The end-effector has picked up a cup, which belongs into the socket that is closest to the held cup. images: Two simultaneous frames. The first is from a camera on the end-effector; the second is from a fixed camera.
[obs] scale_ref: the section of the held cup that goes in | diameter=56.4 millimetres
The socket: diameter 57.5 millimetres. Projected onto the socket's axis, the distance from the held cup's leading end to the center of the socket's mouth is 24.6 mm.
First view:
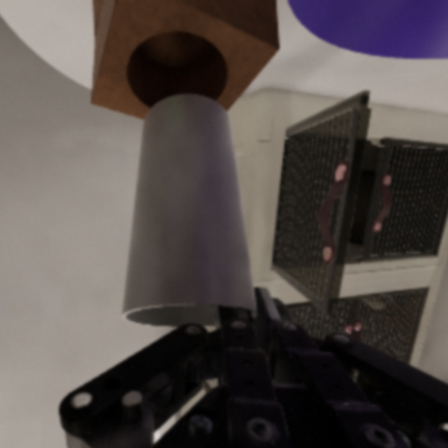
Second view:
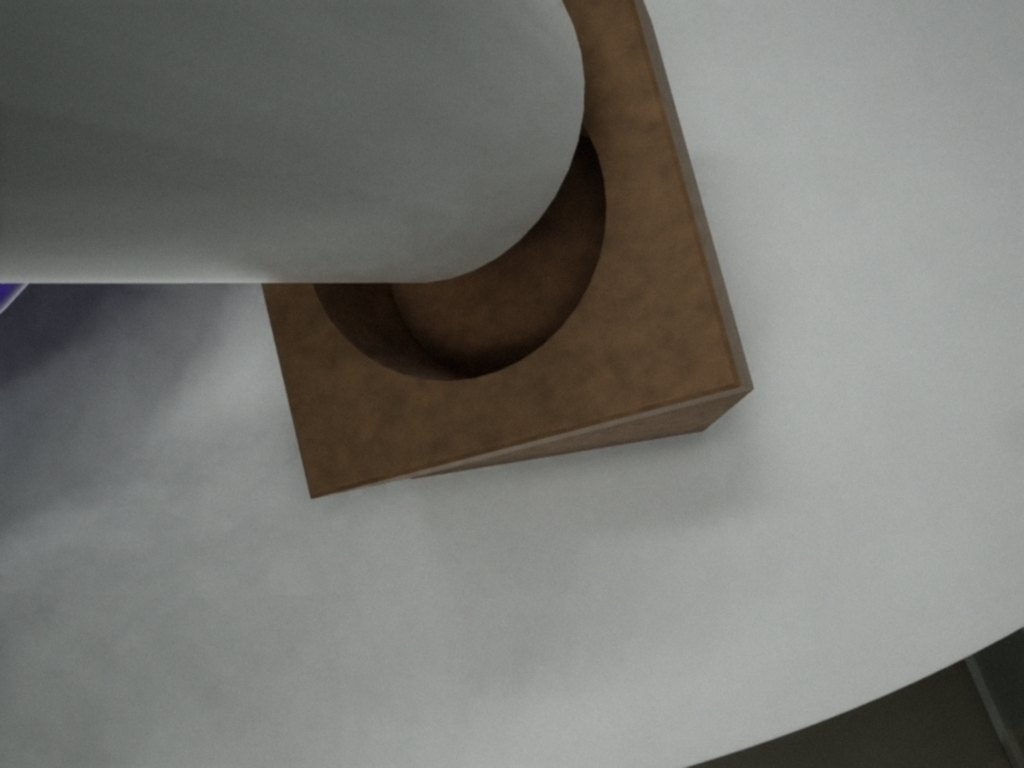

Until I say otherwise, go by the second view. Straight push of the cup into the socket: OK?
Not yet. Swing the cup's back end 5 deg right and 3 deg toward the top of the picture, pivoting on its leading end. Move the cup 5 mm left and 12 mm toward the bottom of the picture. Then push it straight in.
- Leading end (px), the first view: [186, 130]
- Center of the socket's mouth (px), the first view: [177, 79]
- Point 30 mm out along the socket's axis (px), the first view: [177, 125]
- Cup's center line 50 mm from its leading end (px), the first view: [187, 205]
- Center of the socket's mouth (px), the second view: [446, 219]
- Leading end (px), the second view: [418, 109]
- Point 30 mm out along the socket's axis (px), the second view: [370, 180]
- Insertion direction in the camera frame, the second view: [0.30, 0.01, 0.95]
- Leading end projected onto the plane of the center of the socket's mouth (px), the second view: [474, 151]
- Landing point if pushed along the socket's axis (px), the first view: [186, 94]

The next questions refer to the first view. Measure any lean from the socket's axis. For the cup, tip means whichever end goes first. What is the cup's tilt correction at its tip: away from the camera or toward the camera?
The tip needs 6° toward the camera.

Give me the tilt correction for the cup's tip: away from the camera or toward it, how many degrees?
Toward the camera, 6°
